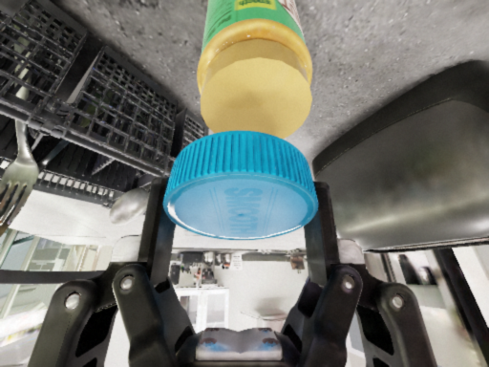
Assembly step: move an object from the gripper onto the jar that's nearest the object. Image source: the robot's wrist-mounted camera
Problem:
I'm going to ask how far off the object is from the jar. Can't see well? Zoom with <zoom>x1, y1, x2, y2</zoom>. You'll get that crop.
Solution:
<zoom>80, 0, 360, 280</zoom>
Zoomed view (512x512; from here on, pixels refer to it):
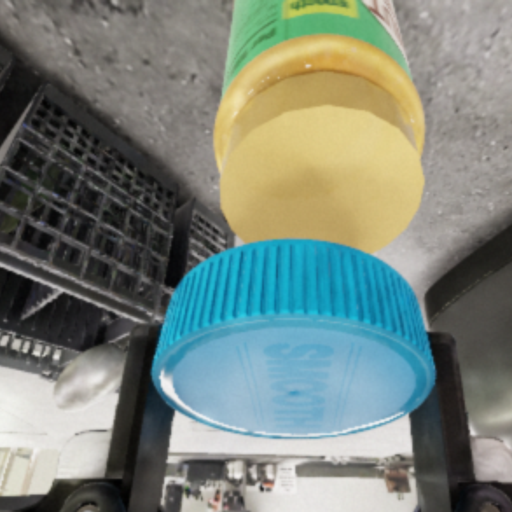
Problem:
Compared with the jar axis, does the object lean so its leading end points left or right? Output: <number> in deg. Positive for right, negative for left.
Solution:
0
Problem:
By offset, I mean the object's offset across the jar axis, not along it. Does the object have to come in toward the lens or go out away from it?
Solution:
in
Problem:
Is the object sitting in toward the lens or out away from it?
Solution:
out
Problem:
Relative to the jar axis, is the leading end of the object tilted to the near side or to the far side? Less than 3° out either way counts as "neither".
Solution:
far side
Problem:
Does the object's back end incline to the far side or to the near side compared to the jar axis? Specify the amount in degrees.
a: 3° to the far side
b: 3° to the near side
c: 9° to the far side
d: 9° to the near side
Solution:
d
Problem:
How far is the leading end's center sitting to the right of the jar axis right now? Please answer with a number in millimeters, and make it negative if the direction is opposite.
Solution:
-9.1
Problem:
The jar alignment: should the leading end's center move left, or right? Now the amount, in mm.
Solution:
right, 9.1 mm
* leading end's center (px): x=294, y=333
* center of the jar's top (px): x=320, y=207
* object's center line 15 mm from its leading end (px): x=294, y=378
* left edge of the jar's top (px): x=221, y=210
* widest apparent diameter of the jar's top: 205 px
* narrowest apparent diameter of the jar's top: 159 px
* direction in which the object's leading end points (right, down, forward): [0.00, -0.82, 0.57]
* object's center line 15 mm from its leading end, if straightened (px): x=295, y=381
